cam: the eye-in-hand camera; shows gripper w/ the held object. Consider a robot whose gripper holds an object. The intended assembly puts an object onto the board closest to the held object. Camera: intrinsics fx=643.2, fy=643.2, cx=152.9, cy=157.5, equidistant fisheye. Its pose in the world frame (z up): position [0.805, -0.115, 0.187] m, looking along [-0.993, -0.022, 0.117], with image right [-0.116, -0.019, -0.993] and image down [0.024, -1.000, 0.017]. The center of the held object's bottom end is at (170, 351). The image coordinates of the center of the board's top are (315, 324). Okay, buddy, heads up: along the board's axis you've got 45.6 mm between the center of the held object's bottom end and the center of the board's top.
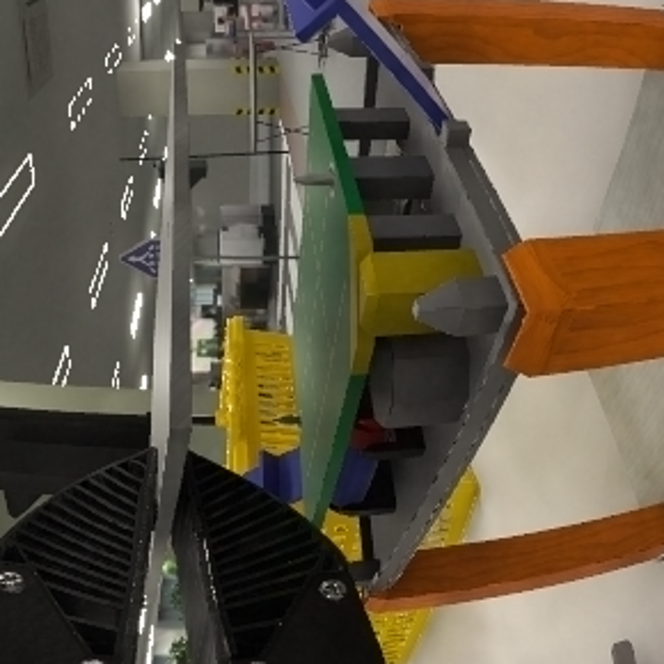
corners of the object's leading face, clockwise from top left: (186, 42), (192, 428), (155, 603), (163, 323)
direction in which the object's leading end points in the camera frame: [1.00, 0.05, 0.00]
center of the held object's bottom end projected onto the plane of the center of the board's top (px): (319, 349)
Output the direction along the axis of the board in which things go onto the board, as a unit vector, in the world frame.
[0.00, 0.00, -1.00]
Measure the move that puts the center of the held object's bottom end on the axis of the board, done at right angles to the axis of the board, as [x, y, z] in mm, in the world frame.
[-12.0, 4.7, 0.0]
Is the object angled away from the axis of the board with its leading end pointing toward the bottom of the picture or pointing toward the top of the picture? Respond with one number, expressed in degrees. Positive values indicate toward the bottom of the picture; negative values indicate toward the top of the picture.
2
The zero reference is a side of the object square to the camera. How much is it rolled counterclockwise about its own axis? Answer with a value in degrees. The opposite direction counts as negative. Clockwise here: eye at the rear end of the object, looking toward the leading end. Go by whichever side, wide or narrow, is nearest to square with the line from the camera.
34
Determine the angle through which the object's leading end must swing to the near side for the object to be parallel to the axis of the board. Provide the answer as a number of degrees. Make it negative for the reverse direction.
8
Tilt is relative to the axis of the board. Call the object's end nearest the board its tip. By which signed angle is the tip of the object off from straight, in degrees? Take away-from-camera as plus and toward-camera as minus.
+8°
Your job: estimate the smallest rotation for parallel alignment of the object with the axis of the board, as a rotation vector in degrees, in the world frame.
[4, -7, 0]
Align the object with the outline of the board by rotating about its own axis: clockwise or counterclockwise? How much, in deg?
5 deg counterclockwise
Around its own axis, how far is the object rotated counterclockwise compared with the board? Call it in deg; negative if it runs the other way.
-5
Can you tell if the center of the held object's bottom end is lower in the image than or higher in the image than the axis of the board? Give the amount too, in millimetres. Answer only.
8 mm lower
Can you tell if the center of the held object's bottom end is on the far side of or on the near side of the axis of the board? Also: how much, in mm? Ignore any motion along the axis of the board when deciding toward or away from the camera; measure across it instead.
Unclear from this view: probably between 24 mm to the near side and 1 mm to the near side. I'd look again from closer, or from another side.
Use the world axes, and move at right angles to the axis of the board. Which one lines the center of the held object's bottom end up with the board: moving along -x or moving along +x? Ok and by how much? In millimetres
Unclear from this view: somewhere between 14 mm -x and 3 mm -x. A closer look or another angle would help.
